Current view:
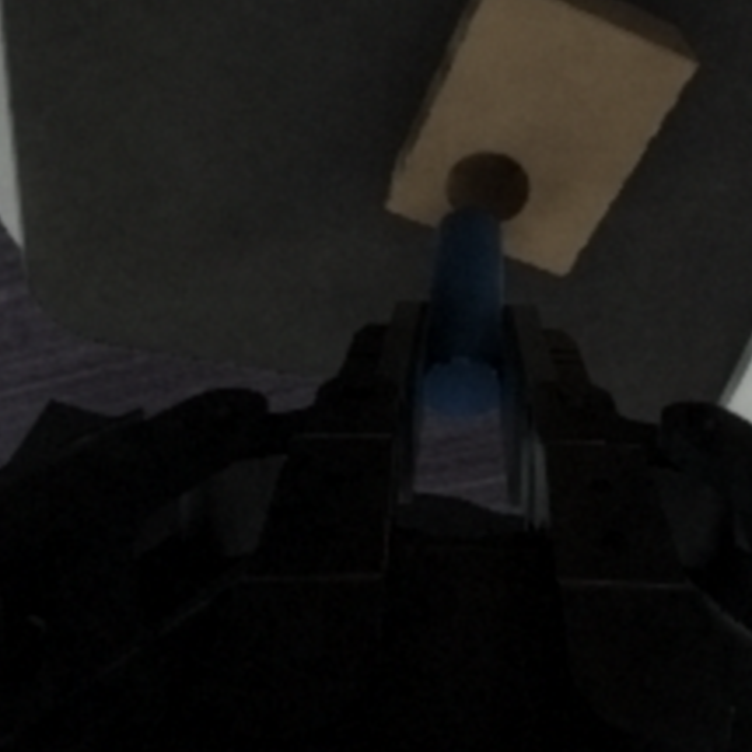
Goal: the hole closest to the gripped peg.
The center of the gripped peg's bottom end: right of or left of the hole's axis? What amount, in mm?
3.8 mm left
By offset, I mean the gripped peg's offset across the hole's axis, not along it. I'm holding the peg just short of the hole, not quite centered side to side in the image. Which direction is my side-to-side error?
Leftward.
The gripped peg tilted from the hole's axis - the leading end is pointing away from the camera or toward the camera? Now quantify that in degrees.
1.6 degrees toward
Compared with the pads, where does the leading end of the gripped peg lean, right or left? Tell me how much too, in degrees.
1.2 degrees right
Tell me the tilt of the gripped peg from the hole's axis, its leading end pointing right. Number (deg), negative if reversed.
-0.6
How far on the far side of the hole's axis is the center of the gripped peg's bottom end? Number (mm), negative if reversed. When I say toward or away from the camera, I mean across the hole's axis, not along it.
+12.3
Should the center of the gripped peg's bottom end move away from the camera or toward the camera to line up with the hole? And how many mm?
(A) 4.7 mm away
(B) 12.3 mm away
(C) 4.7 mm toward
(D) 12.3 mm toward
D
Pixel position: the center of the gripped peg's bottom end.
(469, 233)
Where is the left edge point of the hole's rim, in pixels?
(444, 186)
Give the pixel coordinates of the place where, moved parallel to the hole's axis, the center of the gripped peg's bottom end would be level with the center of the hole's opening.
(469, 231)
